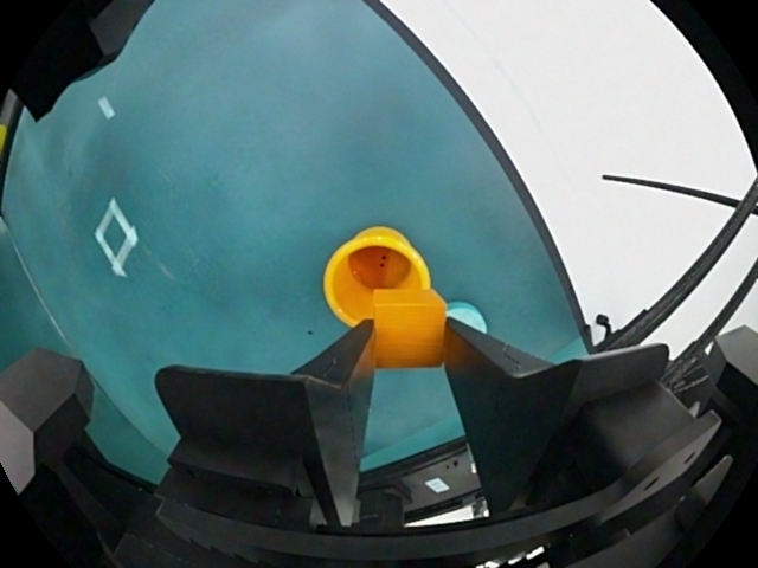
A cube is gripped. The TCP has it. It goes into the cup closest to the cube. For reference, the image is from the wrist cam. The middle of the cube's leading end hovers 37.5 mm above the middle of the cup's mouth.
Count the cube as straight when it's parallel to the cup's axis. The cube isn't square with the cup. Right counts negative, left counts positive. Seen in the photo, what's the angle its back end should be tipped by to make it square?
3°
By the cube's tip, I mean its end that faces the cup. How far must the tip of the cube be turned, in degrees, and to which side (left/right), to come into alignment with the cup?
3 degrees, right
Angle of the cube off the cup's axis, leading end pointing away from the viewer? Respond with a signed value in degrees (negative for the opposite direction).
11
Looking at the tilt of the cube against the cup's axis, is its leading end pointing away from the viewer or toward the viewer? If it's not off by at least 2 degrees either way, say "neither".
away
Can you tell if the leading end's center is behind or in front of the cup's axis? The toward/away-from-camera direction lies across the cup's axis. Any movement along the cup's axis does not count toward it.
in front
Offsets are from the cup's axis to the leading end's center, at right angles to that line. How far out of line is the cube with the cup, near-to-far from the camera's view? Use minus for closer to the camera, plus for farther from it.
-3 mm
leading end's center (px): (403, 317)
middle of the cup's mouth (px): (376, 288)
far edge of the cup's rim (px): (376, 328)
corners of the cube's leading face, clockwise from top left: (374, 288), (433, 288), (430, 342), (374, 343)
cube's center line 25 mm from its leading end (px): (410, 338)
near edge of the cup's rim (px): (376, 244)
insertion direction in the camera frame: [0.04, -0.37, 0.93]
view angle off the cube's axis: 18 degrees
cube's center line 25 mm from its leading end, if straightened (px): (405, 349)
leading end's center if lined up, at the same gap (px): (372, 321)
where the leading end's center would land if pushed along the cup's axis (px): (400, 284)
